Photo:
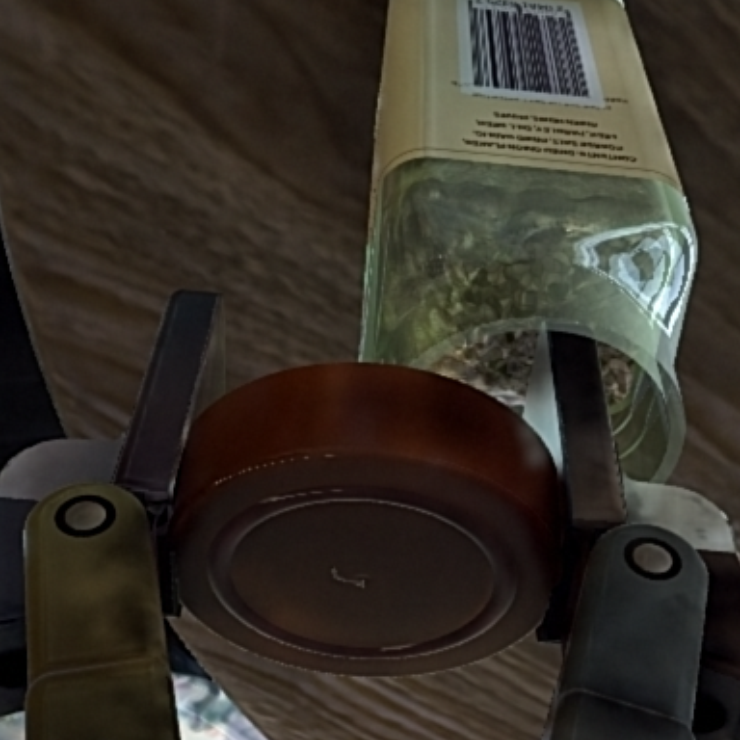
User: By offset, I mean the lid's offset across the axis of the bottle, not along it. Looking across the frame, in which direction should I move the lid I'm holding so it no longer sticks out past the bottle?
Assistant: To the right.
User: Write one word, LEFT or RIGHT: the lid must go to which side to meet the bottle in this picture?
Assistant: RIGHT
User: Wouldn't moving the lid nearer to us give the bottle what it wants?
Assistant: No
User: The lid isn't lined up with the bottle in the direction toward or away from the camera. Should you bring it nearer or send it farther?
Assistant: Farther
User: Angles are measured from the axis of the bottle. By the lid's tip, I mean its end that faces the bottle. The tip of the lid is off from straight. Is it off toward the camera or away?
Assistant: toward
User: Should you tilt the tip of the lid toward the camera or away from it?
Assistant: away
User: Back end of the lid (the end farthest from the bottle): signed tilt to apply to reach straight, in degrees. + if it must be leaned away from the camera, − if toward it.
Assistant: -8°
